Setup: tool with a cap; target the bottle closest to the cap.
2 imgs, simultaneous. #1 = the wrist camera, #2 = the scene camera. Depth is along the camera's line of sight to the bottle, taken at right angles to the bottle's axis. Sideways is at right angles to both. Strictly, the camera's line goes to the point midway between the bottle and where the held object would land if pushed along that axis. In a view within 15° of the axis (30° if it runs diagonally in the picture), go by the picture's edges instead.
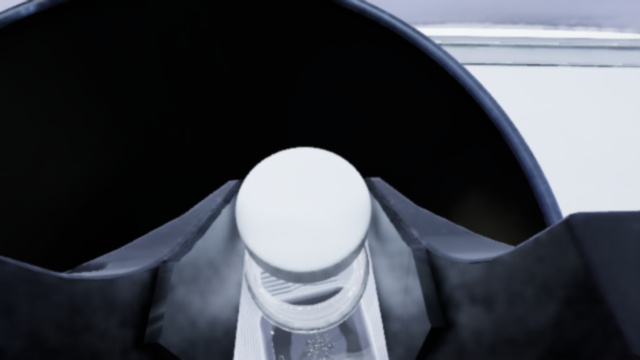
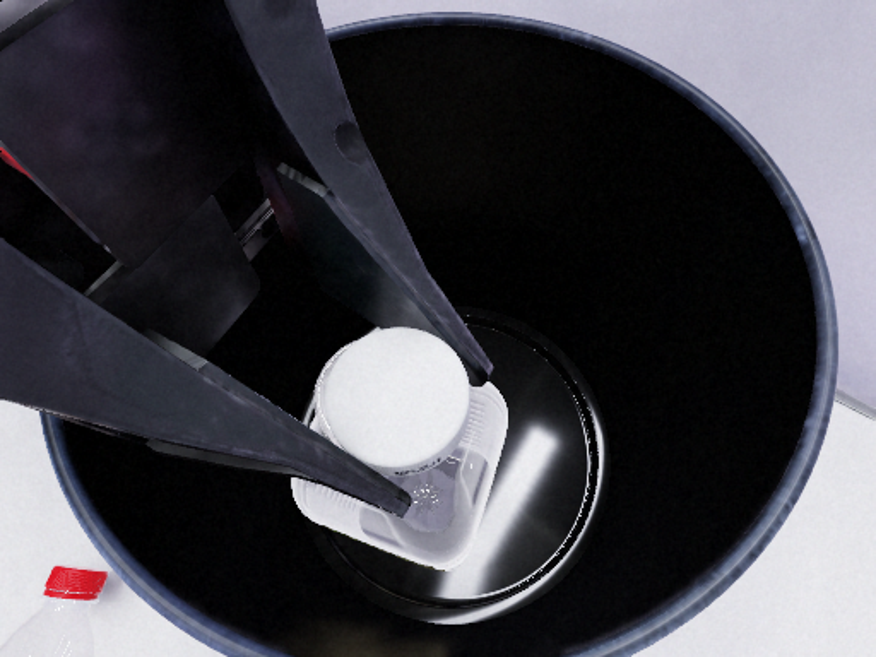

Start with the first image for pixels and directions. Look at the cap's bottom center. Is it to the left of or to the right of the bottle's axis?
right
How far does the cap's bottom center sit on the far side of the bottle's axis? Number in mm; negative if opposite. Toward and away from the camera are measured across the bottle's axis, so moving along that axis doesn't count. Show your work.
The first image: bottom at (304, 220), bottle at (304, 252)
The second image: bottom at (401, 406), bottle at (374, 388)
Let g be the gap along the axis, d the offset away from the first image's camera, and s the offset to the right in the first image
s ≈ 1.4 mm
In the first image it looks 9.5 mm out along the axis: 0.32 g + 0.95 d - 0.02 s = 9.5
In the second image it looks -8.0 mm out along the axis: 0.38 g - 0.74 d - 0.56 s = -8.0
Solving: g = 0.3 mm, d = 9.9 mm
Answer: 9.9
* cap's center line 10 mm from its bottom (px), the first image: (303, 207)
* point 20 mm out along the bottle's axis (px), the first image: (300, 227)
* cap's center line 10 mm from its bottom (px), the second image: (397, 394)
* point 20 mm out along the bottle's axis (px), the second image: (361, 362)
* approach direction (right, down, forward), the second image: [0.05, 0.45, 0.89]
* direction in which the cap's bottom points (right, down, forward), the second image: [0.06, 0.44, 0.89]
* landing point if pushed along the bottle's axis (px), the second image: (401, 406)
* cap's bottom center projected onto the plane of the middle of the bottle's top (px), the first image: (304, 220)
